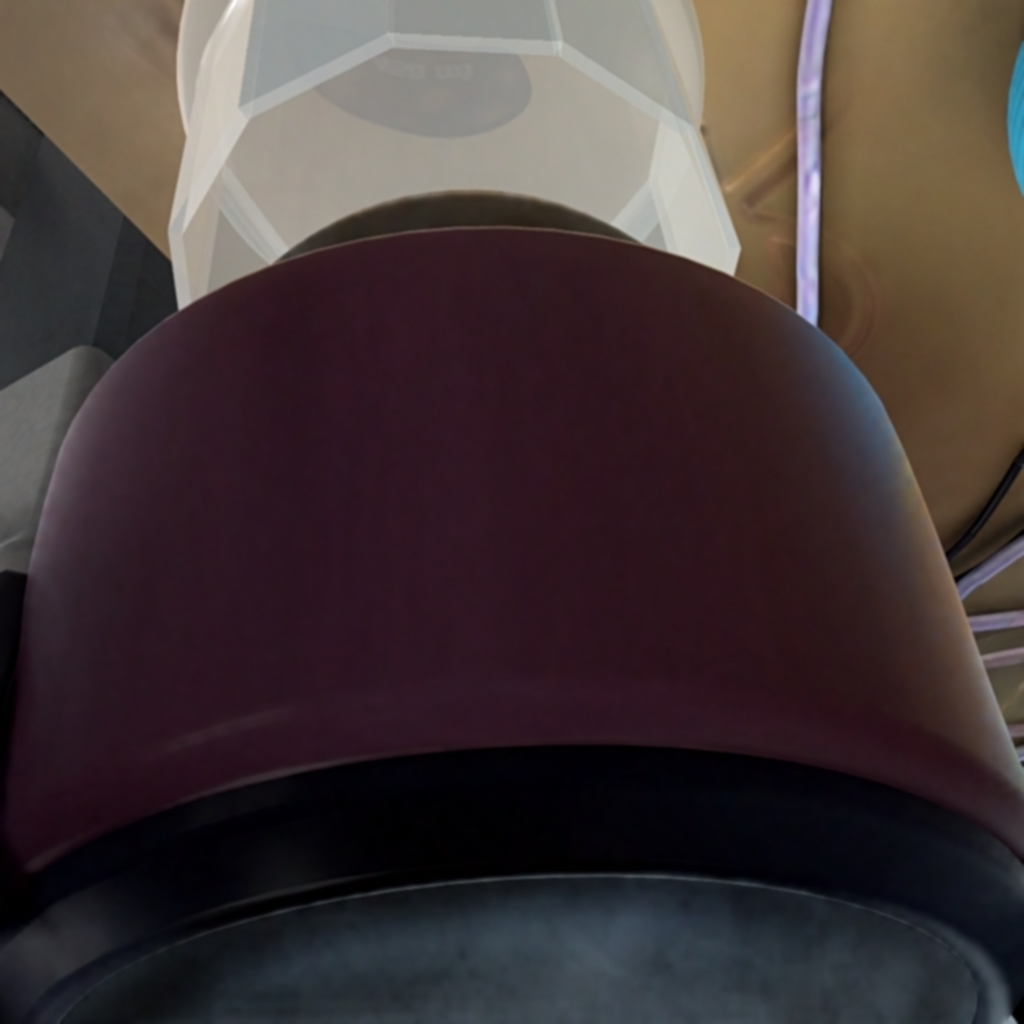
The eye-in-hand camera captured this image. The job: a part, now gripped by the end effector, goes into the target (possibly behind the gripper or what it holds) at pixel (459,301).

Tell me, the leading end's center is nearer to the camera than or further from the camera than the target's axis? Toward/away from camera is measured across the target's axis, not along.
Nearer
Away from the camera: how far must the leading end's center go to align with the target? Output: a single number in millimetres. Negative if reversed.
+3.1
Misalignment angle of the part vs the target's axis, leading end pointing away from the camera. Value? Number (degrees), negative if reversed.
0
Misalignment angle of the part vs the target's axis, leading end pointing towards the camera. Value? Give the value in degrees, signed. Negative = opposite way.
0
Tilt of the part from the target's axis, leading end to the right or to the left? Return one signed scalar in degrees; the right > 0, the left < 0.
+1
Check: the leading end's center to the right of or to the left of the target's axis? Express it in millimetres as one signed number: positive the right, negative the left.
+0.4
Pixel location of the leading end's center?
(469, 383)
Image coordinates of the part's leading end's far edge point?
(481, 538)
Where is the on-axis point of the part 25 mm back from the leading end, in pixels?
(482, 581)
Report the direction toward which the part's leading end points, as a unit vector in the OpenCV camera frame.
[-0.07, -0.74, 0.67]
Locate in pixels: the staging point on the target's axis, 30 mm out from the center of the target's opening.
(474, 499)
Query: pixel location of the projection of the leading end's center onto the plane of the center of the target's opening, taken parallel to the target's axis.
(460, 278)
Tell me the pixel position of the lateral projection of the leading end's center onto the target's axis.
(467, 407)
